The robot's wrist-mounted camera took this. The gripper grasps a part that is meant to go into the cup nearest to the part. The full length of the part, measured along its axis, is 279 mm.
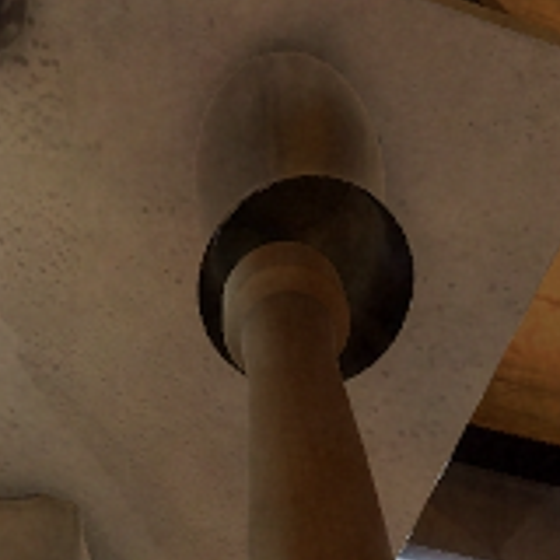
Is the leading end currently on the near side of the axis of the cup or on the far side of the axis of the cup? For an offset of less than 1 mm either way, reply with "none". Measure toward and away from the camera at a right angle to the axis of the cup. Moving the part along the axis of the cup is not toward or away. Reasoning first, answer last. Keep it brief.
Leading end at (282, 300), cup at (306, 291)
Gap along the axis ≈ 41.4 mm
Pushed straight in, it lands at (275, 248)
Its miss has a component of 47.7 px to the near side
Scale that way ≈ 2.75 px/mm
Offset = 47.7 / 2.75 = 17.3 mm
So: Near side
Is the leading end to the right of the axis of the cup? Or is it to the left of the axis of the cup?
Left
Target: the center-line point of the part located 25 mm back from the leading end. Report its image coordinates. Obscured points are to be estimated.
(287, 337)
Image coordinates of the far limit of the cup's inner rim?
(319, 386)
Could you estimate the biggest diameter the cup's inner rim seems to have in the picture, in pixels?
215
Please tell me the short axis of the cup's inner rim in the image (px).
203
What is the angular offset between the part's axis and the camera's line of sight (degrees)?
26
